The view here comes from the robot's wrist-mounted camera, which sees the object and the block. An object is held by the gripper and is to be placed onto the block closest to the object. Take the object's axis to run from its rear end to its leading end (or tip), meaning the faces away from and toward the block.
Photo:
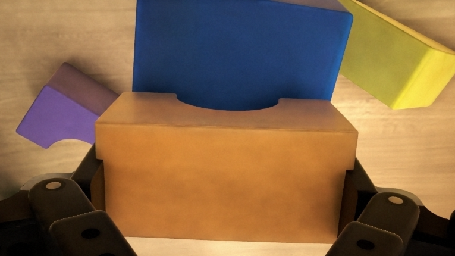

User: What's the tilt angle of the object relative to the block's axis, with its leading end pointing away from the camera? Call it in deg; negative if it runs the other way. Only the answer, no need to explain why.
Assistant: +12
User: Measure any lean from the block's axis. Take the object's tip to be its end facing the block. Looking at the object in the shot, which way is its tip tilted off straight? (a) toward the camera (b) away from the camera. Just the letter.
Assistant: b
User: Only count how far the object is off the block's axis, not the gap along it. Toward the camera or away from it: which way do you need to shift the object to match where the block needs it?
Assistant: Toward
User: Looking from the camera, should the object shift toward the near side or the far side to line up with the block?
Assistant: Near side
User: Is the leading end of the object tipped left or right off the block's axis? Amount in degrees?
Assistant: 0 degrees
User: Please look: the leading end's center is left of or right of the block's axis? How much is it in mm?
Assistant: Left, 4 mm
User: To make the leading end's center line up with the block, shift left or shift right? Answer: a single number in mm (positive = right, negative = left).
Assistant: +4
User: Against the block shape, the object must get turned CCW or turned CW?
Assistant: CW
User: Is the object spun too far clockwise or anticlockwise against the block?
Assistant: anticlockwise
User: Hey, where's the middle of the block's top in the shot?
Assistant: [233, 94]
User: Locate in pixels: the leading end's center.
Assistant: [224, 143]
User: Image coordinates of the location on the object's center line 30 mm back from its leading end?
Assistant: [225, 174]
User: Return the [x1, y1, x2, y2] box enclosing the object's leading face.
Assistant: [123, 90, 329, 193]
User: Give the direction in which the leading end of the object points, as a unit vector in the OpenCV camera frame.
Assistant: [-0.01, -0.30, 0.96]
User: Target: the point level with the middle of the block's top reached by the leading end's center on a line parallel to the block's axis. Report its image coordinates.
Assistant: [224, 127]
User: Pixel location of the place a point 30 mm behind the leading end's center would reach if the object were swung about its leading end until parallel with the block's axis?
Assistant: [226, 191]
